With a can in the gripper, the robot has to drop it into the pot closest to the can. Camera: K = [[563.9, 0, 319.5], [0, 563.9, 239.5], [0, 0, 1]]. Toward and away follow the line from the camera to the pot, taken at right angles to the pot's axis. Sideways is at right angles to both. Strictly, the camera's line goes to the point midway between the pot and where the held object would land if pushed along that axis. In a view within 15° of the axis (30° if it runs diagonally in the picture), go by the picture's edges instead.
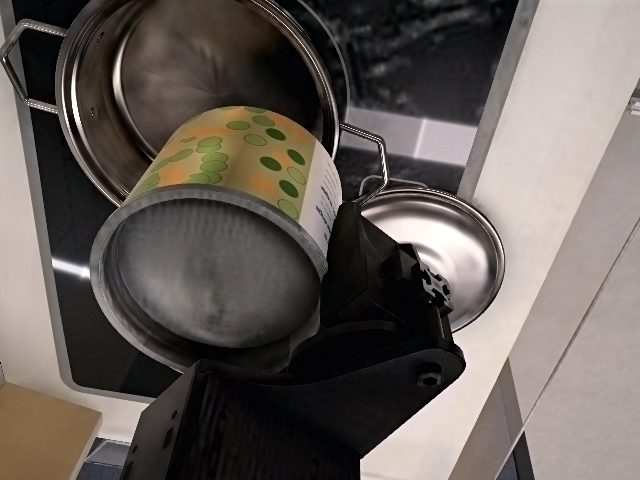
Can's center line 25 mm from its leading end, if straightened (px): (234, 233)
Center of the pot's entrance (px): (197, 126)
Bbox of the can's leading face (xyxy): [157, 105, 341, 268]
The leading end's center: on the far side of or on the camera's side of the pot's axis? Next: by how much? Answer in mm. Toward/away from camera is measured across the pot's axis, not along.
8.4 mm to the far side
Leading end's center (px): (249, 194)
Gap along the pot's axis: 10.7 mm
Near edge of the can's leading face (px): (291, 119)
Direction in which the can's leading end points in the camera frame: [0.08, -0.57, 0.82]
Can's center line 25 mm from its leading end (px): (234, 234)
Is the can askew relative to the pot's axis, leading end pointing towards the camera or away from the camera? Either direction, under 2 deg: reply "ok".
ok
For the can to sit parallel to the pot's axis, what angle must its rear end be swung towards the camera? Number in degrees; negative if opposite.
0
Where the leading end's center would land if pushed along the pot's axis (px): (254, 180)
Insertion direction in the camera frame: [0.08, -0.56, 0.82]
